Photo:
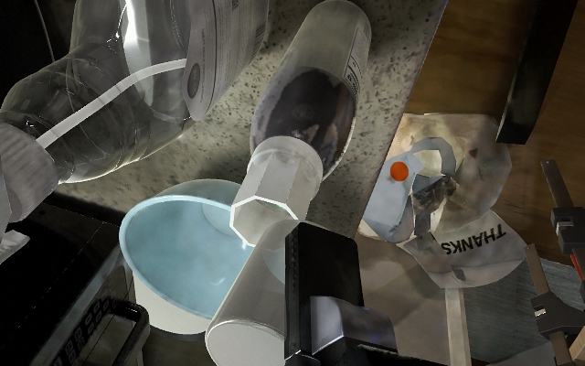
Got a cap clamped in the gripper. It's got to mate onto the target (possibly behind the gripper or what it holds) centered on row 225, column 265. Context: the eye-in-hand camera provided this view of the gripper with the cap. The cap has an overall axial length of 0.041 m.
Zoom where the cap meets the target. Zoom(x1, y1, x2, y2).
zoom(120, 36, 450, 366)
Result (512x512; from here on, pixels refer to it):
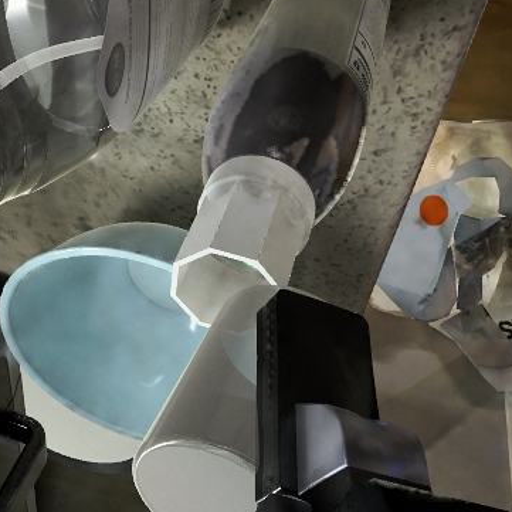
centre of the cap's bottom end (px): (289, 349)
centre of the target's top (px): (226, 294)
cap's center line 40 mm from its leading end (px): (216, 503)
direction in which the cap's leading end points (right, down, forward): [0.34, -0.53, 0.78]
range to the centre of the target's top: 16.1 cm
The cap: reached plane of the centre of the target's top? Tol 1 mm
no
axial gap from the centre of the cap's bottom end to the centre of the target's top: 15.1 mm
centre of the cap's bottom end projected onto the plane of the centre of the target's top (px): (301, 301)
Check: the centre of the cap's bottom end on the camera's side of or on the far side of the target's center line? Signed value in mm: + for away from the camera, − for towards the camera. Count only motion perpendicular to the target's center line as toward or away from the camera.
-5.5
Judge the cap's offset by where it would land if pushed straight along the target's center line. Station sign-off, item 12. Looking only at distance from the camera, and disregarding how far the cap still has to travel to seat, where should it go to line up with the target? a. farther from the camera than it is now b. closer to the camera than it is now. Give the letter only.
a
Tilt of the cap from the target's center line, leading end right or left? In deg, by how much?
right, 9 degrees
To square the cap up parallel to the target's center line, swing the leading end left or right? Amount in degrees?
left, 9 degrees
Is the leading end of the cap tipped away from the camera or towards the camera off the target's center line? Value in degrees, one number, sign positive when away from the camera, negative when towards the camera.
3
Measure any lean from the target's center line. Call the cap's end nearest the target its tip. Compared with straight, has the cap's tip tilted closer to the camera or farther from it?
Farther from the camera.
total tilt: 9 degrees
